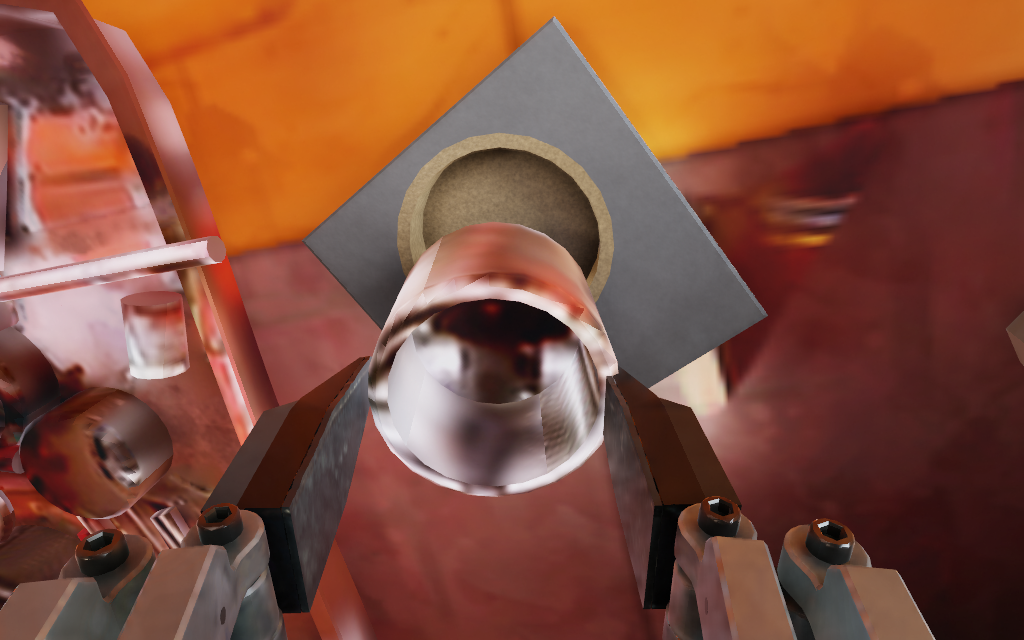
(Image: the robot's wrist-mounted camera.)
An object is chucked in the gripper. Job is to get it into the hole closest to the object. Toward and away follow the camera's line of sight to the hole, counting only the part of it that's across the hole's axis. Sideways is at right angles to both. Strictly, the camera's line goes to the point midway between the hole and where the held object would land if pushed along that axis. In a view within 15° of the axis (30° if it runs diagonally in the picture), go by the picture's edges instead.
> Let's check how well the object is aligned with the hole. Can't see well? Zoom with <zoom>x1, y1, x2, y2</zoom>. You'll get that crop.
<zoom>240, 40, 700, 500</zoom>
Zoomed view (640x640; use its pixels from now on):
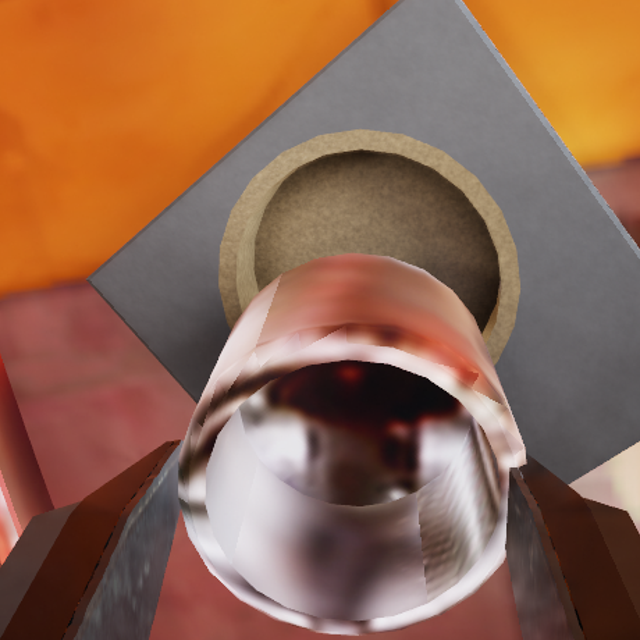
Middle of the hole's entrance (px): (366, 287)
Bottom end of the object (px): (357, 384)
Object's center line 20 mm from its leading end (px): (356, 426)
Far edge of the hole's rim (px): (314, 397)
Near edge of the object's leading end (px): (413, 264)
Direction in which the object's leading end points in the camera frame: [-0.02, -0.38, 0.93]
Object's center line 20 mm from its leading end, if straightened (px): (339, 426)
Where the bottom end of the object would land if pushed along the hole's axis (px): (365, 363)
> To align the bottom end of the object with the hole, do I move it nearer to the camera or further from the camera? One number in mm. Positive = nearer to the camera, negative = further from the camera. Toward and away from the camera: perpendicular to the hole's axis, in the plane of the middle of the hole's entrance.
15.2
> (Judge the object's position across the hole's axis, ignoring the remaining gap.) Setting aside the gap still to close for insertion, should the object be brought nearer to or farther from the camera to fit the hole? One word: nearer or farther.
nearer
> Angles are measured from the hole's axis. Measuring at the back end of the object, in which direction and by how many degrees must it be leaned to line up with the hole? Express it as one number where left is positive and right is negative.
+8°
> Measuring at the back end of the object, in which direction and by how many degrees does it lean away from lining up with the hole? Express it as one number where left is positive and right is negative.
-8°
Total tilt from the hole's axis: 9°
